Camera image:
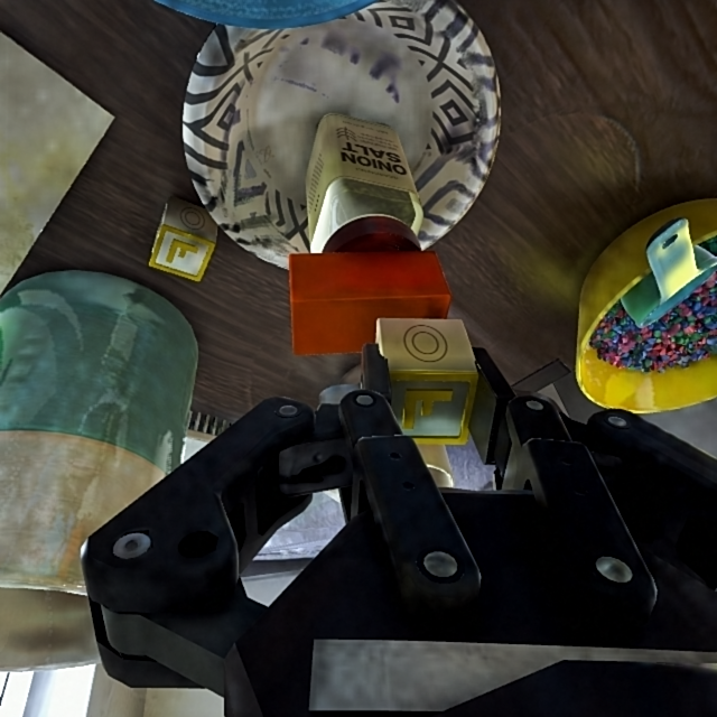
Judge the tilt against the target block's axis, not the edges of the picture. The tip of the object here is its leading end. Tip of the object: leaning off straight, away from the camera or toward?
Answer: Away

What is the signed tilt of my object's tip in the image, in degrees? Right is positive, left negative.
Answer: 4°

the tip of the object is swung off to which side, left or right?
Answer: right

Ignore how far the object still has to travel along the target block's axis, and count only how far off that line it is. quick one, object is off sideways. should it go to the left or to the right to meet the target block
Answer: to the left
